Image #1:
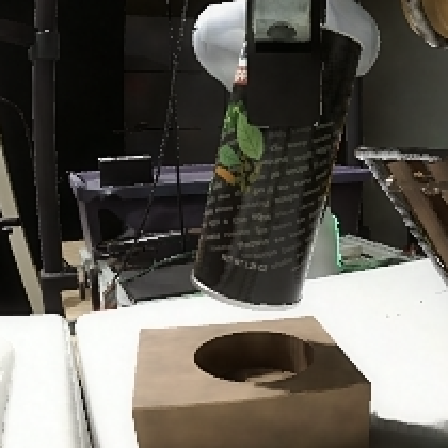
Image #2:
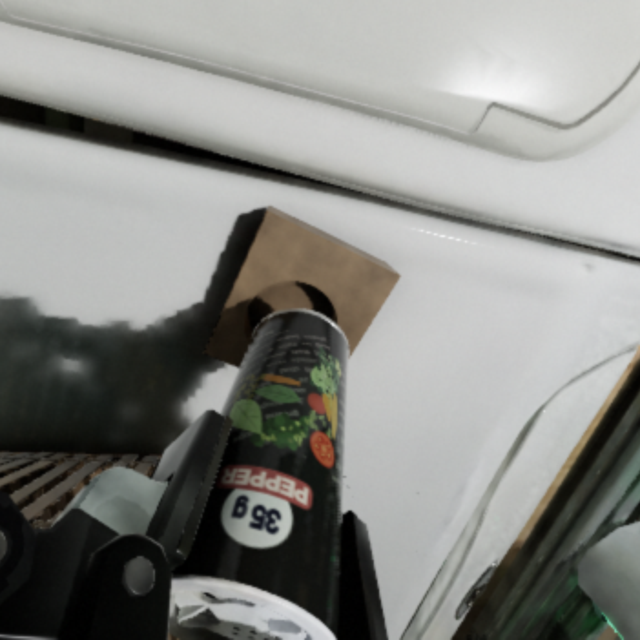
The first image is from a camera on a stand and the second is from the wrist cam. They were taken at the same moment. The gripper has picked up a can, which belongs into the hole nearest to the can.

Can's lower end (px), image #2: (299, 349)
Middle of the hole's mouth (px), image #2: (290, 325)
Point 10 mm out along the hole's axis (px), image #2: (290, 334)
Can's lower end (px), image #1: (246, 288)
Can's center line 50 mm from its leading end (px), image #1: (277, 151)
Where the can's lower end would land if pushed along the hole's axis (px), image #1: (248, 351)
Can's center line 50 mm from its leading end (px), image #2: (276, 452)
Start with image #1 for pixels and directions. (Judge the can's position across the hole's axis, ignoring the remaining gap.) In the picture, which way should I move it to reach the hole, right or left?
right
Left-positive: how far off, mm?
2.1 mm
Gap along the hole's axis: 24.6 mm
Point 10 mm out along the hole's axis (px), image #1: (253, 329)
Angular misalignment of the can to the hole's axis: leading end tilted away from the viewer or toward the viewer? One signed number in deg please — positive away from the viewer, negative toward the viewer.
2
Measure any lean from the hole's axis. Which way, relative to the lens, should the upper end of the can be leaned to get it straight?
Away from the lens
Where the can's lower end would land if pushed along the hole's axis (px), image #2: (297, 325)
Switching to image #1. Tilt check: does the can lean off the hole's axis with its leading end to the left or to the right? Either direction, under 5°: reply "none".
Left
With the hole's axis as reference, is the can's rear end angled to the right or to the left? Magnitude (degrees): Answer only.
Right, 14°
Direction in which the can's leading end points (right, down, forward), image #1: [-0.23, 0.96, 0.12]
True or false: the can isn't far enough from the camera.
False
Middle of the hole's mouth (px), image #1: (254, 354)
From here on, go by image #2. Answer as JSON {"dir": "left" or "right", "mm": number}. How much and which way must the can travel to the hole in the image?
{"dir": "left", "mm": 3.4}
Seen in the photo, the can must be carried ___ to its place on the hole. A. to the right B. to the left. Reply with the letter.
B
